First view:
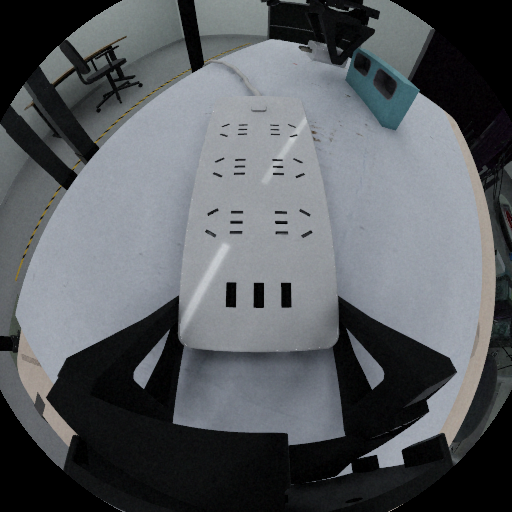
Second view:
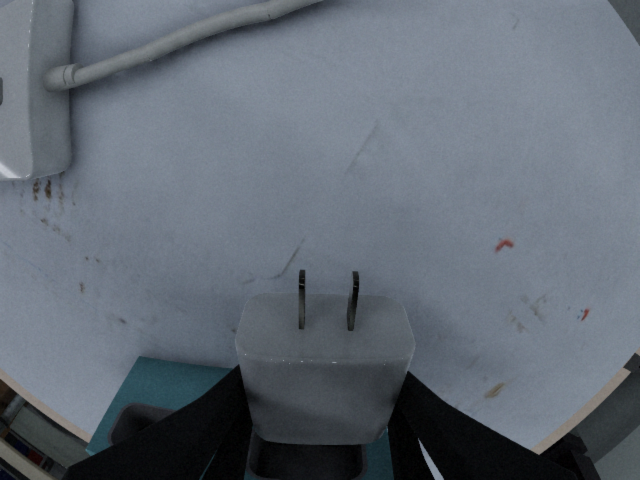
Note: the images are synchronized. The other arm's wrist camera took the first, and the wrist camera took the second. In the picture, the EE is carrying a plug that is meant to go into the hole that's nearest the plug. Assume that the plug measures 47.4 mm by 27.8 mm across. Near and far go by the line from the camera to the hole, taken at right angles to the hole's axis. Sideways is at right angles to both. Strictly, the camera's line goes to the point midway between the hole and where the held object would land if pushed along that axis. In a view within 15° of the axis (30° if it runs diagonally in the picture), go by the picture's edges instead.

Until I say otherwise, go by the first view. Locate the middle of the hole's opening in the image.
[361, 63]
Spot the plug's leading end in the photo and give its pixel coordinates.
[342, 58]
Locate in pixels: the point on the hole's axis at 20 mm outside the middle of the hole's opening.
[349, 60]
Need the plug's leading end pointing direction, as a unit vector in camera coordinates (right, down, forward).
[1.00, -0.01, 0.08]
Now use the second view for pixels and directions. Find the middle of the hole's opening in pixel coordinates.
[306, 452]
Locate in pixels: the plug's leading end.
[319, 415]
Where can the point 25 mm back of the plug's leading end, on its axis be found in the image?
[322, 375]
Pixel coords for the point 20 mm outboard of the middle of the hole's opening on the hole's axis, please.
[305, 429]
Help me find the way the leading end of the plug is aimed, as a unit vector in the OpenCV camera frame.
[-0.04, 0.88, 0.46]
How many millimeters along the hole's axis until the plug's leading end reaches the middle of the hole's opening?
30.8 mm
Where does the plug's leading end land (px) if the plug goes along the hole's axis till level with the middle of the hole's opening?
[318, 452]
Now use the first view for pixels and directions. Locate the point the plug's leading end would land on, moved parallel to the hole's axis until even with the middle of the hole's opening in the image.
[360, 62]
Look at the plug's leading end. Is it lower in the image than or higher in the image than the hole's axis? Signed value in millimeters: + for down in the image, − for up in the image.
-1.2
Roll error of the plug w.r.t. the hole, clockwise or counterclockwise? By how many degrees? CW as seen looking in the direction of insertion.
1 degree counterclockwise
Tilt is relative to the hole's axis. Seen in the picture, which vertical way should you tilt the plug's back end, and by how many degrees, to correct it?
Down, 4°
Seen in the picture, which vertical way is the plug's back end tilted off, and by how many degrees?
Up, 4°
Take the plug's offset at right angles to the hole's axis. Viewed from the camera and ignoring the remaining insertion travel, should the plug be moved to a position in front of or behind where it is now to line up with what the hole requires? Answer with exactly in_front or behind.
in_front
